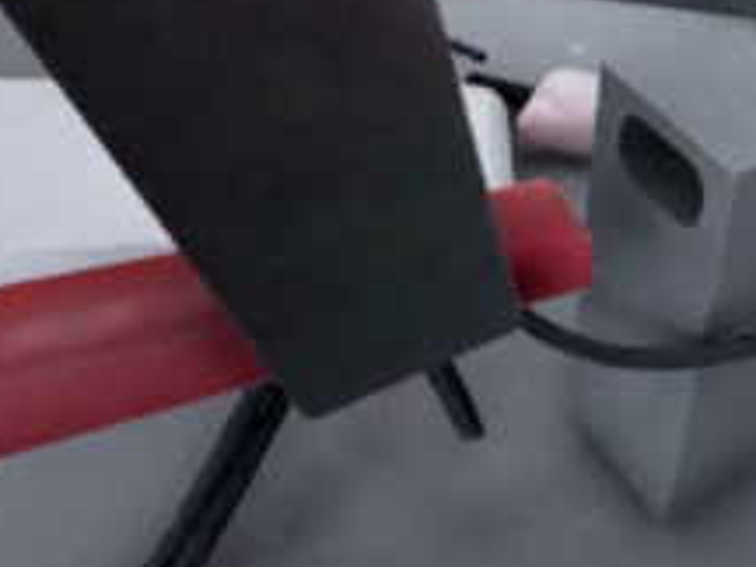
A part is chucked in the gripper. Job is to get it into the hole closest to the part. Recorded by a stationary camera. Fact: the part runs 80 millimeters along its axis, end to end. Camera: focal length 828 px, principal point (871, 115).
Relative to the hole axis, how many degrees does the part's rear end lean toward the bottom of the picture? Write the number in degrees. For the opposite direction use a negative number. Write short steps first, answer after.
Leading end at (570, 231)
50 mm back along its center line: (161, 329)
If it were straight, that would be at (175, 377)
The difference has a component of 49.6 px toward the top of the picture
At about 8.47 px/mm, that's 49.6 / 8.47 = 5.9 mm
Its rear end leans asin(5.9 / 50) = 7° that way, so its leading end points toward the bottom of the picture
Answer: -7

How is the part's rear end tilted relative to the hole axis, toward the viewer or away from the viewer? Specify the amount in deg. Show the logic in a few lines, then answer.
If it were straight, the part would be seen about 65° from end-on
It's seen about 71° from end-on
Its rear end leans 71 - 65 = 6° away from the viewer, so its leading end points toward the viewer
Answer: 6 degrees away

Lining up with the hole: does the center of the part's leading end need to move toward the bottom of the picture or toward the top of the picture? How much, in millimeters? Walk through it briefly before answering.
Leading end at (570, 231), hole at (659, 170)
Gap along the axis ≈ 16.8 mm
Pushed straight in, it lands at (658, 198)
Its miss has a component of 26.0 px toward the bottom of the picture
Scale that way ≈ 5.8 px/mm
Offset = 26.0 / 5.8 = 4.5 mm
Answer: 4.5 mm up

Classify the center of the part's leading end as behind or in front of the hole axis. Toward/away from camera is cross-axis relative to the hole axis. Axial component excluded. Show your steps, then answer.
Leading end at (570, 231), hole at (659, 170)
Gap along the axis ≈ 16.8 mm
Pushed straight in, it lands at (658, 198)
Its miss has a component of 9.8 px away from the viewer
Scale that way ≈ 3.1 px/mm
Offset = 9.8 / 3.1 = 3.2 mm
Answer: Behind
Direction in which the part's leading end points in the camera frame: [0.76, -0.15, 0.64]
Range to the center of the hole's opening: 14.7 cm
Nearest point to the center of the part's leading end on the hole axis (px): (569, 201)
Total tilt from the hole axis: 9 degrees
